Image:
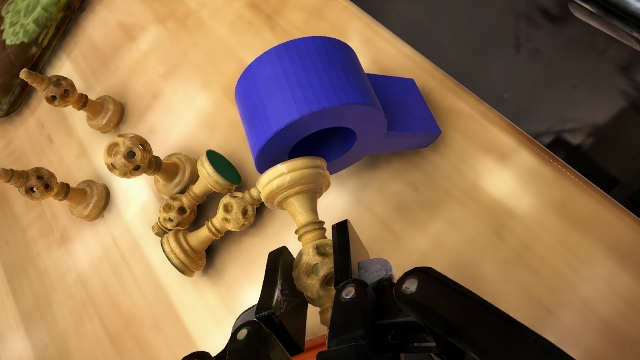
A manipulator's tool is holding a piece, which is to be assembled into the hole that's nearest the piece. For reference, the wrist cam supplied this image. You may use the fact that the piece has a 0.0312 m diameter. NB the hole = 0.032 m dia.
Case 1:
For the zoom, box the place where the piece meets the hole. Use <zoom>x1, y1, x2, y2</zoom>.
<zoom>170, 90, 410, 330</zoom>
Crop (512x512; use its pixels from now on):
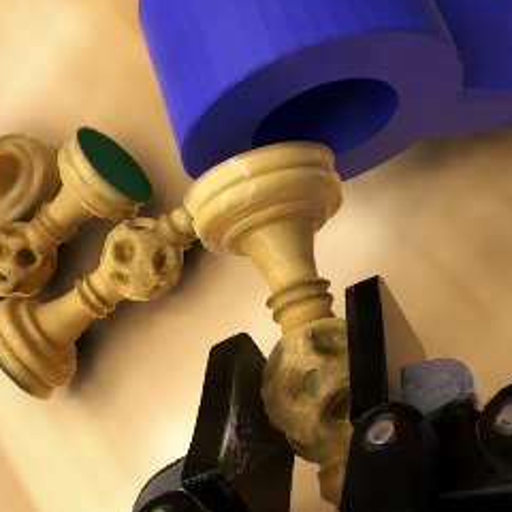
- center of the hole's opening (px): [325, 124]
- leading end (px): [259, 180]
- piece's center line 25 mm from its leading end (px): [299, 295]
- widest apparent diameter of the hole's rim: 155 px
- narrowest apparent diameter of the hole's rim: 72 px
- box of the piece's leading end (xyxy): [183, 141, 333, 216]
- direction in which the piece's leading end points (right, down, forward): [-0.32, -0.88, 0.35]
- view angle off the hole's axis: 62°
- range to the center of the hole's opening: 19.7 cm
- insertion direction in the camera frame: [-0.32, -0.86, 0.41]
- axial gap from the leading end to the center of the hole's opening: 9 mm
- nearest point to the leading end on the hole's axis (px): [339, 160]
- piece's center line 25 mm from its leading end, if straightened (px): [298, 293]
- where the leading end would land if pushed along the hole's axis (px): [247, 143]
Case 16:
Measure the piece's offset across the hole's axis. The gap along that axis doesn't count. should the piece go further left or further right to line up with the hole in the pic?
further right
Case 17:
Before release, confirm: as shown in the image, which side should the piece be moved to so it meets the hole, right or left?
Right
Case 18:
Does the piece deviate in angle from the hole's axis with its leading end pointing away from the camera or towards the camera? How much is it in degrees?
4° towards
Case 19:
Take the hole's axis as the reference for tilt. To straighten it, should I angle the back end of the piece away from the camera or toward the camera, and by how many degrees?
Toward the camera, 4 degrees
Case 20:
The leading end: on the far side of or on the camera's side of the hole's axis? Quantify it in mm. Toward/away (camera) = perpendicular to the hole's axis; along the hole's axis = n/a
4 mm to the camera's side
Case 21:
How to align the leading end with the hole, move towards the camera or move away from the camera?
away
